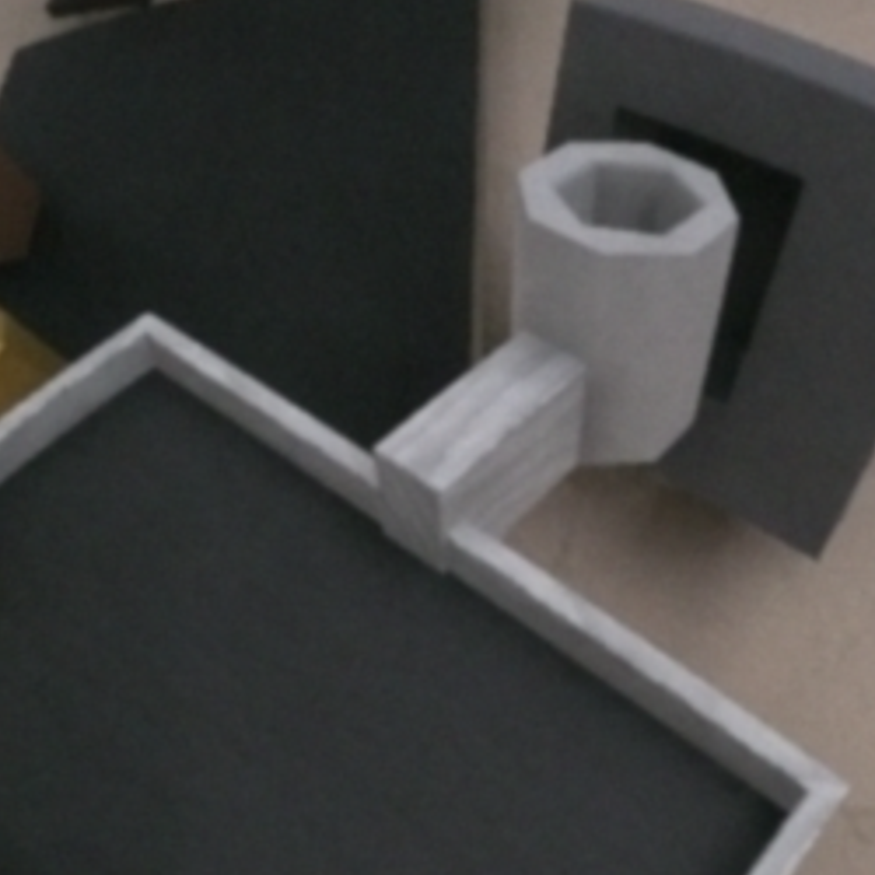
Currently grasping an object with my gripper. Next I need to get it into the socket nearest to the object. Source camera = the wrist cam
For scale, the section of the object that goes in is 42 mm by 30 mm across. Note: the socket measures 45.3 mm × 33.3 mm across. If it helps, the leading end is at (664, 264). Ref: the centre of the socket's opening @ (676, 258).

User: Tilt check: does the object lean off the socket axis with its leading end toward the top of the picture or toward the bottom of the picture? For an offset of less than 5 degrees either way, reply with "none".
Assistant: none

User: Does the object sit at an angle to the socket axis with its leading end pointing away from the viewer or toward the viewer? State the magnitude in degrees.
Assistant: 12 degrees toward

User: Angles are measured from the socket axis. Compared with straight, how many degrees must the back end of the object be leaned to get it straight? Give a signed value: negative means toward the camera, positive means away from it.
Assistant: -12°

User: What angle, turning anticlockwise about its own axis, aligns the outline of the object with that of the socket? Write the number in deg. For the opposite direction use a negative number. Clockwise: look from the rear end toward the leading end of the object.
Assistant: -1

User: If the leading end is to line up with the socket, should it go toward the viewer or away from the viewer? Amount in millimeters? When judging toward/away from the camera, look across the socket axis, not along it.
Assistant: 0.5 mm away
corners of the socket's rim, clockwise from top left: (617, 104), (805, 179), (726, 405), (568, 327)
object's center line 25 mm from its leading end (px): (575, 335)
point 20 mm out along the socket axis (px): (624, 298)
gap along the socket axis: 5.2 mm
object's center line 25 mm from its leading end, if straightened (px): (593, 318)
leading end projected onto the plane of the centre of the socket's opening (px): (676, 255)
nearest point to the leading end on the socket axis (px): (663, 268)
